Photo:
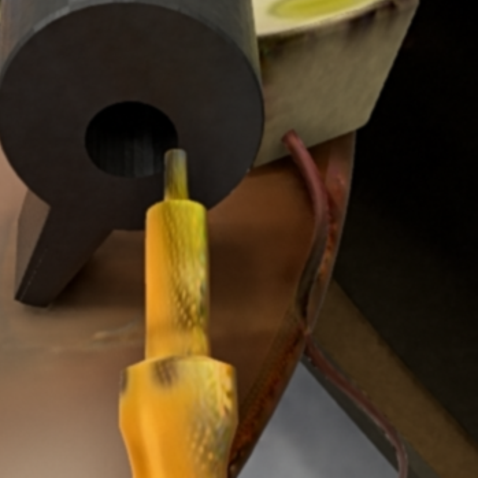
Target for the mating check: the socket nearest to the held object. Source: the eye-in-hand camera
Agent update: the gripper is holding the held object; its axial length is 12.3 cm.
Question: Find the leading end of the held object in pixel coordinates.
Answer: (175, 155)
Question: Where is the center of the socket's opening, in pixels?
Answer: (131, 144)
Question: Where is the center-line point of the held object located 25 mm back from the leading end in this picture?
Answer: (178, 289)
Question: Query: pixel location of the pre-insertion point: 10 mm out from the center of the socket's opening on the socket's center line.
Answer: (132, 188)
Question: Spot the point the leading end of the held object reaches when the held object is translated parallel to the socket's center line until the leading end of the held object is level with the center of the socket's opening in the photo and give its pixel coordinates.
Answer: (175, 140)
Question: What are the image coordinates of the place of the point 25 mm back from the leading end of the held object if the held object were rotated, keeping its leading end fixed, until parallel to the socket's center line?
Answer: (182, 273)
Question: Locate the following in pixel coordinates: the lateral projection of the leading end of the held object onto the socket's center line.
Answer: (132, 159)
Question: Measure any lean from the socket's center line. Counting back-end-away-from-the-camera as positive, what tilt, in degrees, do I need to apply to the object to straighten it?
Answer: -14 degrees
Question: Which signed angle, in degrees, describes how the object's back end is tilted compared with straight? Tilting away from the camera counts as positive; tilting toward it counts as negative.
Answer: +14°
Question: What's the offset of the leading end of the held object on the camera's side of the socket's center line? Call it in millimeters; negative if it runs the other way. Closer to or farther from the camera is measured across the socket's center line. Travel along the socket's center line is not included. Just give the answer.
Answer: 1
